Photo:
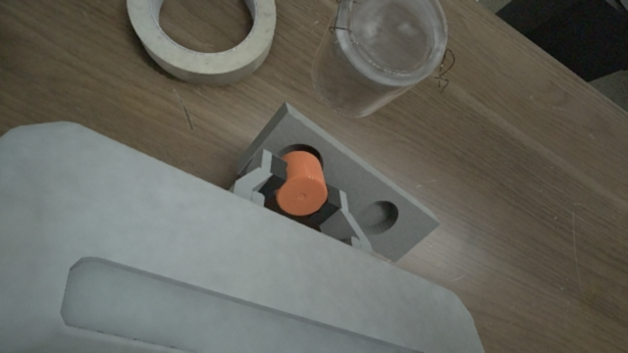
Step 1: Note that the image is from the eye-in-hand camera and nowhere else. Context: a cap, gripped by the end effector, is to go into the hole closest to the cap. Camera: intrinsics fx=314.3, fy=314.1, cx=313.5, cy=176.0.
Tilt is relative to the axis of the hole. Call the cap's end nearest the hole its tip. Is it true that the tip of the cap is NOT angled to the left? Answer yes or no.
yes
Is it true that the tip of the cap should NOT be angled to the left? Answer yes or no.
no
